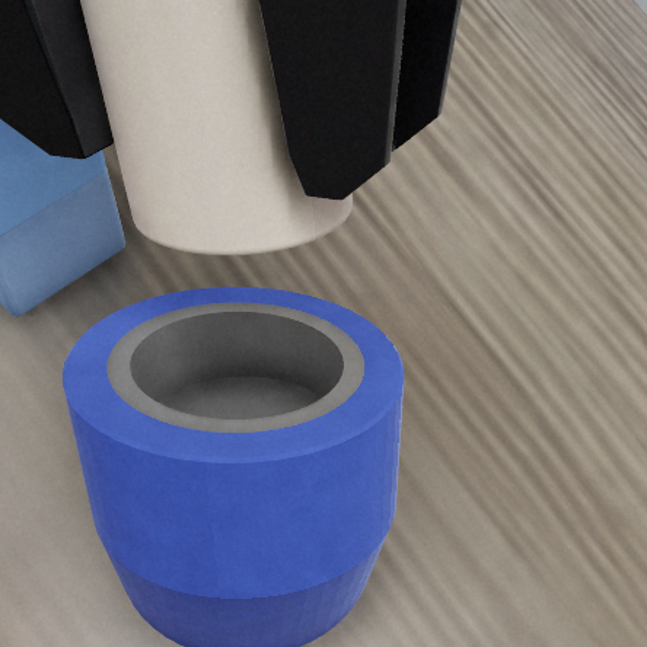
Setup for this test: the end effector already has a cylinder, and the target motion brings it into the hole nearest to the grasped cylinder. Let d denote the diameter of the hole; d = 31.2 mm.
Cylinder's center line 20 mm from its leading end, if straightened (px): (235, 47)
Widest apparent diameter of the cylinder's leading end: 219 px
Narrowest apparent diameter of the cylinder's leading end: 82 px
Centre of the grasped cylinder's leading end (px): (245, 212)
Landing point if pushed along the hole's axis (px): (254, 362)
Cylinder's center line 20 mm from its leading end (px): (219, 46)
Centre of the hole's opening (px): (239, 361)
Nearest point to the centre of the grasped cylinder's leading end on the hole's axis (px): (228, 211)

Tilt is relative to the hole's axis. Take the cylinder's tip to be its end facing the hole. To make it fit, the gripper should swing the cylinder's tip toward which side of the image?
Left

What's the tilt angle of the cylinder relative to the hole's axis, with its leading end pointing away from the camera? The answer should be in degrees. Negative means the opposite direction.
-1.2
